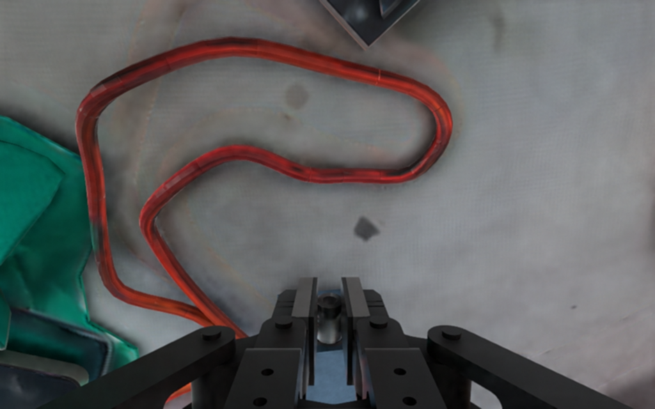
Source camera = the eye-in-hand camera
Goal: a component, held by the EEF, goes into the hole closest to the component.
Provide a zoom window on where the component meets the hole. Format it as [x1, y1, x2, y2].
[280, 290, 380, 390]
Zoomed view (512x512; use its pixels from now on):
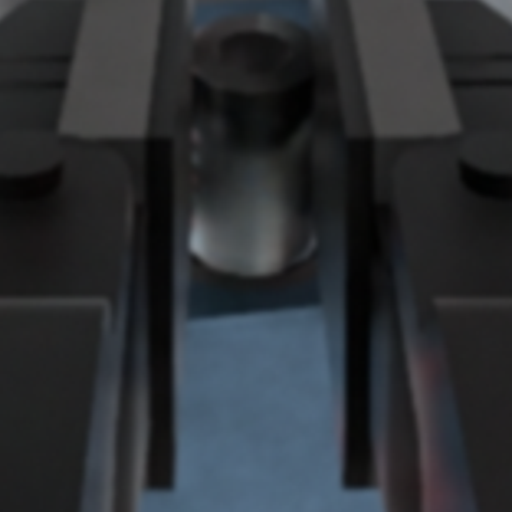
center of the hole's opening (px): (250, 215)
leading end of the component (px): (251, 244)
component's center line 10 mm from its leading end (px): (252, 133)
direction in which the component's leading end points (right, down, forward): [0.00, 0.94, 0.35]
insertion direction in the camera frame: [0.00, 0.94, 0.34]
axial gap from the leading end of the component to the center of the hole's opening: 0.2 cm
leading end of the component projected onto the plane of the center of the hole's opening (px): (251, 261)

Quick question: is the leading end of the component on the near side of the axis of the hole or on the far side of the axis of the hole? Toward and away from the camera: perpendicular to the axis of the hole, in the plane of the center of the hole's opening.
near side

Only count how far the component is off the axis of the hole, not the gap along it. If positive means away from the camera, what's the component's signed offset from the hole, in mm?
-5 mm

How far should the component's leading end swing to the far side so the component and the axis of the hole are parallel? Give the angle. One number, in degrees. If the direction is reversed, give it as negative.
-0.5

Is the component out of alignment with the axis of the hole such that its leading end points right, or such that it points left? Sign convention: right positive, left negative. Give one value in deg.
-0.2
